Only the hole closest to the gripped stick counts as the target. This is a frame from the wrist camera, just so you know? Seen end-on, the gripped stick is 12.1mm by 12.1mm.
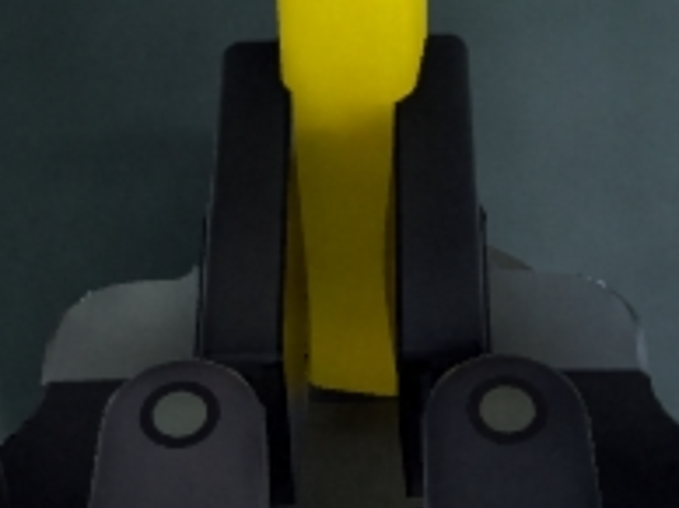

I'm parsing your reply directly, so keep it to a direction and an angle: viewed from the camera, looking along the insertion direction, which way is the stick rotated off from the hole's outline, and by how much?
clockwise 9°
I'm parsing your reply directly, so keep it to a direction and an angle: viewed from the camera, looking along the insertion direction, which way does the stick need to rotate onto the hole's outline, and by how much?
counterclockwise 9°
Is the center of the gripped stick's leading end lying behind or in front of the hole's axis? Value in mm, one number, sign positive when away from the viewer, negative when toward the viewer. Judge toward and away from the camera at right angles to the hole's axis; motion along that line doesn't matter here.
-3.7
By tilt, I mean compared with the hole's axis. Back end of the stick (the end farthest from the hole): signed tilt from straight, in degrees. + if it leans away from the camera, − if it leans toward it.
-5°
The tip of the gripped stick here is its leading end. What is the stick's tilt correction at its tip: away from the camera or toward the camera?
The tip needs 5° toward the camera.
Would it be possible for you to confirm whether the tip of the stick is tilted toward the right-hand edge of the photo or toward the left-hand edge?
It is tilted toward the left-hand edge.
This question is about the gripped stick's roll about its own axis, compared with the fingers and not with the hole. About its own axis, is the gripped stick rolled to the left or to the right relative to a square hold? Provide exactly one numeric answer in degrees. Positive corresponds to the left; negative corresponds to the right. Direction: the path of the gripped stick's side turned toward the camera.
10
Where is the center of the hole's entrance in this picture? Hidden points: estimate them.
[362, 355]
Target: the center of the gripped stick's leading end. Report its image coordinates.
[363, 360]
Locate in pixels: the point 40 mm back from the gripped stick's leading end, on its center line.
[354, 32]
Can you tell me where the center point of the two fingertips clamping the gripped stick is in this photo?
[350, 110]
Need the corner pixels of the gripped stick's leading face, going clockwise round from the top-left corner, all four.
[320, 315], [427, 328], [410, 408], [297, 394]
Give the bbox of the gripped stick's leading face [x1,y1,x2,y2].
[297, 315, 427, 408]
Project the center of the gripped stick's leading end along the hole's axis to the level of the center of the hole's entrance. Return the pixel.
[365, 379]
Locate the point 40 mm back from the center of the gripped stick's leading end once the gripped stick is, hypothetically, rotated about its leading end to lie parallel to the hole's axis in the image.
[327, 13]
